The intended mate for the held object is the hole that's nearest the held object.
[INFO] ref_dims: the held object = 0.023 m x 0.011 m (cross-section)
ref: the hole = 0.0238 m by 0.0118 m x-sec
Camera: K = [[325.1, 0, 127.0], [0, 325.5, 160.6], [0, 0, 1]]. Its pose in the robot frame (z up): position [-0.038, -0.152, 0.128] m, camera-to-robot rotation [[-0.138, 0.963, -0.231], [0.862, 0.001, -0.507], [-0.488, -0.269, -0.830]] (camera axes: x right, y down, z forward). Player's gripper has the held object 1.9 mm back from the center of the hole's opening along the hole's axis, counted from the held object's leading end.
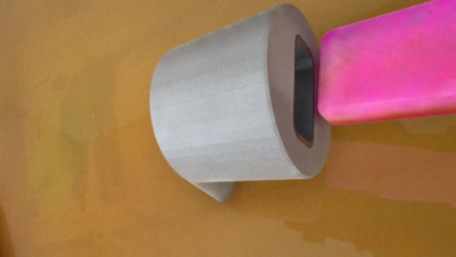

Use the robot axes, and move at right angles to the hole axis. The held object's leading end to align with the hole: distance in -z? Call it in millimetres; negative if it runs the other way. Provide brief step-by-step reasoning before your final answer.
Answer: Move down in the image ≈ 1.7 mm, along [0.88, 0.14, -0.45]
Move away from the camera ≈ -9.0 mm, along [-0.47, 0.25, -0.84]
z: 1.7 × -0.45 + -9.0 × -0.84 = 6.8 mm
Answer: -6.8

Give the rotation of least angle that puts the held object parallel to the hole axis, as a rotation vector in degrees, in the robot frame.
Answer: [0, -1, 3]

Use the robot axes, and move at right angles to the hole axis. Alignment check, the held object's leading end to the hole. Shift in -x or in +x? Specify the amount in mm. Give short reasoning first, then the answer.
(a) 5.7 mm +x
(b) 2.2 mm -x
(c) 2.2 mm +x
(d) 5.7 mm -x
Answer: Move down in the image ≈ 1.7 mm, along [0.88, 0.14, -0.45]
Move away from the camera ≈ -9.0 mm, along [-0.47, 0.25, -0.84]
x: 1.7 × 0.88 + -9.0 × -0.47 = 5.7 mm
Answer: a

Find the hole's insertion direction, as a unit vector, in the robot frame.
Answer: [0.00, -0.96, -0.29]

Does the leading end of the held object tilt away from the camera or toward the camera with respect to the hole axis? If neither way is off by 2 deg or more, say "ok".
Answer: ok

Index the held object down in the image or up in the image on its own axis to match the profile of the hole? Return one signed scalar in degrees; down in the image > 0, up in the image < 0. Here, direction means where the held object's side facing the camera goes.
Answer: -1

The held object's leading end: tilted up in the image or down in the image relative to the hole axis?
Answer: up

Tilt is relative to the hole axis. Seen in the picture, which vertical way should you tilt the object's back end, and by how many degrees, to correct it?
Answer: Up, 2°

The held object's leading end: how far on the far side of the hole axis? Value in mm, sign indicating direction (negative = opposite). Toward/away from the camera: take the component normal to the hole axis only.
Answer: +9.0

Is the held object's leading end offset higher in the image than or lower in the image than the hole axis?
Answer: higher

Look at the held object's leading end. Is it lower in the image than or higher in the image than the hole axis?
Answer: higher

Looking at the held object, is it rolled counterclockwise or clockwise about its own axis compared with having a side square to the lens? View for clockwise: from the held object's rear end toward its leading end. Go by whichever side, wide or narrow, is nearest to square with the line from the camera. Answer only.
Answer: clockwise

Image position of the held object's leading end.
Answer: [323, 79]

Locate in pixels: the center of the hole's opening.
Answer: [304, 91]

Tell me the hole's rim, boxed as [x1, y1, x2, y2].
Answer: [294, 35, 313, 145]

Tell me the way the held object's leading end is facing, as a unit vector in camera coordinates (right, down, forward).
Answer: [-0.68, 0.03, 0.73]

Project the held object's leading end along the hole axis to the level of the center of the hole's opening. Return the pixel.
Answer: [314, 81]
